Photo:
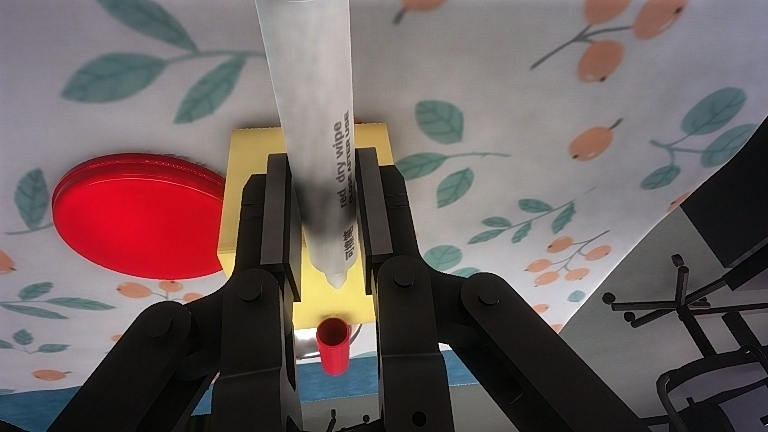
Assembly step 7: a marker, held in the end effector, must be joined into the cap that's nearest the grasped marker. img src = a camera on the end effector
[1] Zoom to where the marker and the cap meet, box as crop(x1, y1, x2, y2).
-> crop(250, 230, 420, 400)
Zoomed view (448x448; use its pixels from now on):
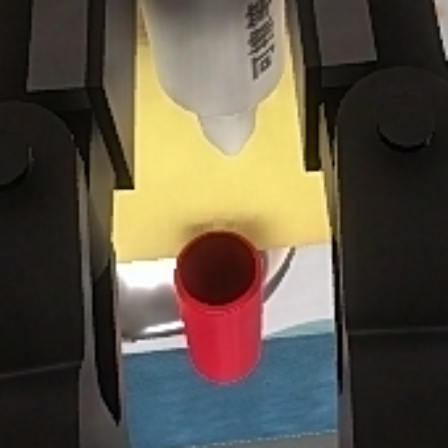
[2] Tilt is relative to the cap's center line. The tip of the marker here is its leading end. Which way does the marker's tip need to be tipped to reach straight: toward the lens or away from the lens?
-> Toward the lens, by 3°.
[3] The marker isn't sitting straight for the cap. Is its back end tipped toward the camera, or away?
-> Toward
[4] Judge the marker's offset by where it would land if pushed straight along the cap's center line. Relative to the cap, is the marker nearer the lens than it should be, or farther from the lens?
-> Farther
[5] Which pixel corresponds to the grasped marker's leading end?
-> (231, 148)
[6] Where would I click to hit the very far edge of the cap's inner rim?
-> (215, 233)
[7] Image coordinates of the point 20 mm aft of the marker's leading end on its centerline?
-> (223, 82)
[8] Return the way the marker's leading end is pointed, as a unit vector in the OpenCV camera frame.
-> [-0.03, 0.59, 0.81]
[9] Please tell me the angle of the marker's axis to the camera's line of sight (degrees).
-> 27 degrees
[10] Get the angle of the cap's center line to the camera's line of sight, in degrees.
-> 24 degrees
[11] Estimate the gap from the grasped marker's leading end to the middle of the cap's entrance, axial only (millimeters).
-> 34.2 mm
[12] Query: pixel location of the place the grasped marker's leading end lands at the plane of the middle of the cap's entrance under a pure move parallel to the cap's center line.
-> (237, 245)
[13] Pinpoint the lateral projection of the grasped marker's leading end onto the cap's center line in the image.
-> (209, 173)
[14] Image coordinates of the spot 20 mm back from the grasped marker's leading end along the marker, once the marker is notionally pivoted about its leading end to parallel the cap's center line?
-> (227, 76)
